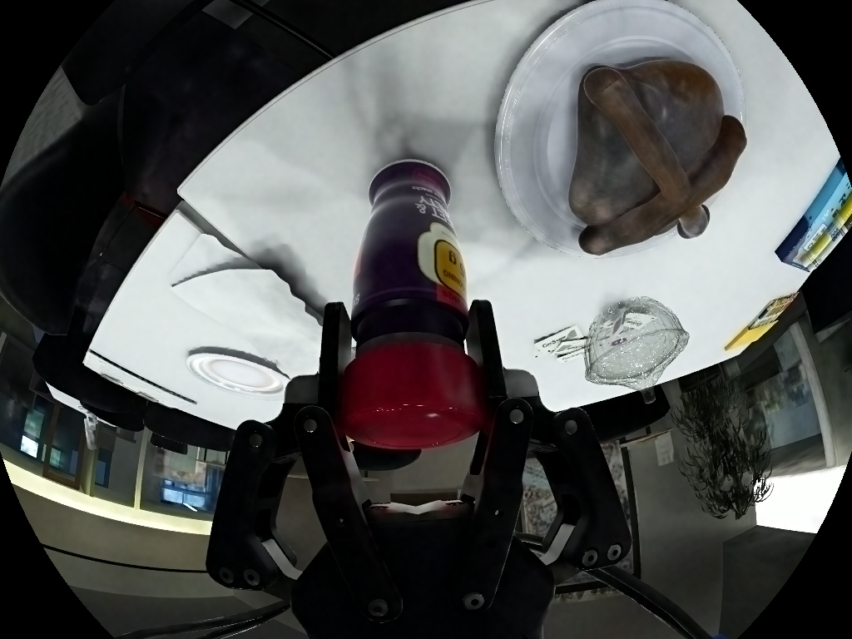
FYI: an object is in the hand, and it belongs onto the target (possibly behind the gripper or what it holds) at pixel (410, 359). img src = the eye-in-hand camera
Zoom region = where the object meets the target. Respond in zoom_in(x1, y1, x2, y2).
zoom_in(270, 270, 480, 480)
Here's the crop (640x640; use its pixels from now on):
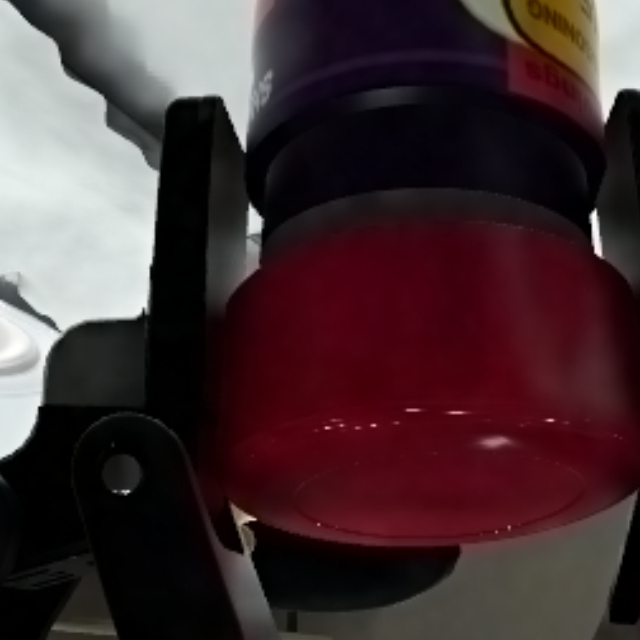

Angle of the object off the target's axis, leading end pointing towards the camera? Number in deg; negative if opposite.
-6

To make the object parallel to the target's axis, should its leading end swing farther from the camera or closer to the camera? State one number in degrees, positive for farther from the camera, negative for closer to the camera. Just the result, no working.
-6

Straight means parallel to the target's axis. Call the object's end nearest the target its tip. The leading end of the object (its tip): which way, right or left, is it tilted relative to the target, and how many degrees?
Left, 2°

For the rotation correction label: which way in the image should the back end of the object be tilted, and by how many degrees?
Left, 2°

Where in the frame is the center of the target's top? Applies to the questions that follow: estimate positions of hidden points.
(427, 272)

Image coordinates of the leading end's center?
(430, 334)

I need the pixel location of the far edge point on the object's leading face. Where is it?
(431, 413)

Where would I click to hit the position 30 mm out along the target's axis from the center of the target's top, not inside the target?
(431, 509)

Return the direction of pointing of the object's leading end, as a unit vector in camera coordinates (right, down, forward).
[-0.07, -0.78, 0.62]

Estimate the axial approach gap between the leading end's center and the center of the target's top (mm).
8.2

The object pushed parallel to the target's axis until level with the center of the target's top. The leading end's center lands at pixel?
(429, 273)

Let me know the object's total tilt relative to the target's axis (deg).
6
